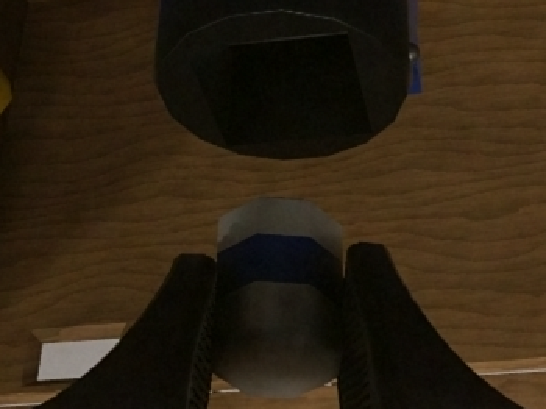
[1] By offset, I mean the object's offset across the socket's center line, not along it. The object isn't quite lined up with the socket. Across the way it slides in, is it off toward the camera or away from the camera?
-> away
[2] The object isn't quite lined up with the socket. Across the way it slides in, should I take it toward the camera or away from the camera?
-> toward
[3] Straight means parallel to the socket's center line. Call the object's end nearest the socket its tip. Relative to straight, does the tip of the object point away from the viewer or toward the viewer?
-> away
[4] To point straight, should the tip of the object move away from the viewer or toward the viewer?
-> toward
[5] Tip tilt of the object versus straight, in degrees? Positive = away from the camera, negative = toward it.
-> +8.4°
